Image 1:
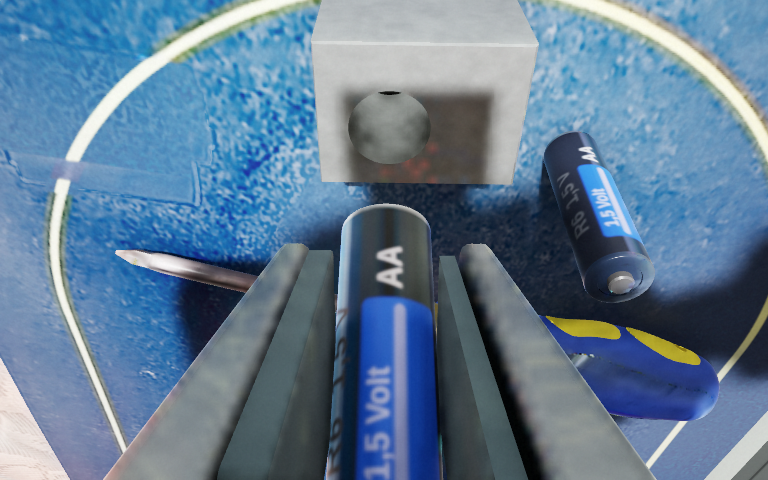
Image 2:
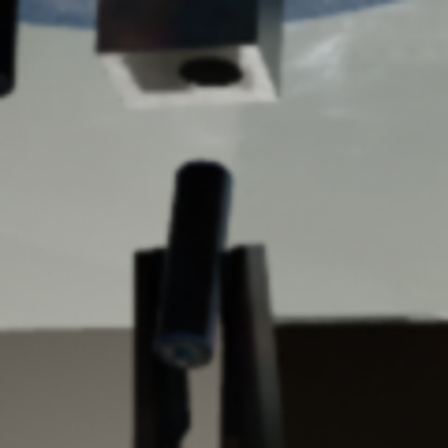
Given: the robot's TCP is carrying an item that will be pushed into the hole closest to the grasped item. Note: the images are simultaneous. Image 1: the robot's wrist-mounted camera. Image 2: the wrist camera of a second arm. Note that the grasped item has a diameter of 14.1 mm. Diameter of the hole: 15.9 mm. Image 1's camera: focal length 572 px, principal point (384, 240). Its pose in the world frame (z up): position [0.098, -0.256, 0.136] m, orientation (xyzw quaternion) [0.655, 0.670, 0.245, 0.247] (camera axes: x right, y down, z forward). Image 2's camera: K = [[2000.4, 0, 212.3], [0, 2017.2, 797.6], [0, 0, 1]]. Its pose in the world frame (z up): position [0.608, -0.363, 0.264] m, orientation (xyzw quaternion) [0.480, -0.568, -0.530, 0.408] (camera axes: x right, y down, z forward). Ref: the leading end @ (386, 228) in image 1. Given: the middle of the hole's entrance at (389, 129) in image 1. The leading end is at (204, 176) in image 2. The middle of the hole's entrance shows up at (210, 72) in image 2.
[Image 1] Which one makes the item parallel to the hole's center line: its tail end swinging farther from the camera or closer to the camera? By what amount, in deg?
13° closer
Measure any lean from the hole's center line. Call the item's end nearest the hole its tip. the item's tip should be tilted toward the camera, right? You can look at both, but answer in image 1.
no
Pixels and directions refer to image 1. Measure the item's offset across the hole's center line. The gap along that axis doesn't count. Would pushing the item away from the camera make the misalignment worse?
Yes
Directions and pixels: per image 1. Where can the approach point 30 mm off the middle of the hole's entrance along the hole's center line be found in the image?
(388, 228)
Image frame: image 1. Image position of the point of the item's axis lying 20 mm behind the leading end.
(385, 343)
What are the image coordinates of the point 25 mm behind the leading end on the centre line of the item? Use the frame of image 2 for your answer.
(194, 265)
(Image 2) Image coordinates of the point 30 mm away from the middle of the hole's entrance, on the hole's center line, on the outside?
(205, 192)
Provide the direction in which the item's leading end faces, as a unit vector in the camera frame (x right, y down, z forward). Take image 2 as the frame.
[0.10, -0.94, 0.33]
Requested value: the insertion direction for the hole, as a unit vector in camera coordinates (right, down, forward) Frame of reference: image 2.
[0.04, -0.99, 0.11]
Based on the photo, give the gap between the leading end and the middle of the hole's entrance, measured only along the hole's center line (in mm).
27.2
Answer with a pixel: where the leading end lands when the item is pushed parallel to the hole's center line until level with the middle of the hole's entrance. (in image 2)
(209, 68)
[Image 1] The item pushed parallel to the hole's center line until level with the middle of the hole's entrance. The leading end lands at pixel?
(387, 140)
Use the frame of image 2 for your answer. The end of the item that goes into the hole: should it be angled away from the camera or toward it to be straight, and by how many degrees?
Toward the camera, 13°
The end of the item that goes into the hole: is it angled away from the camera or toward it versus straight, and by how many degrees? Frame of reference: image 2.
Away from the camera, 13°
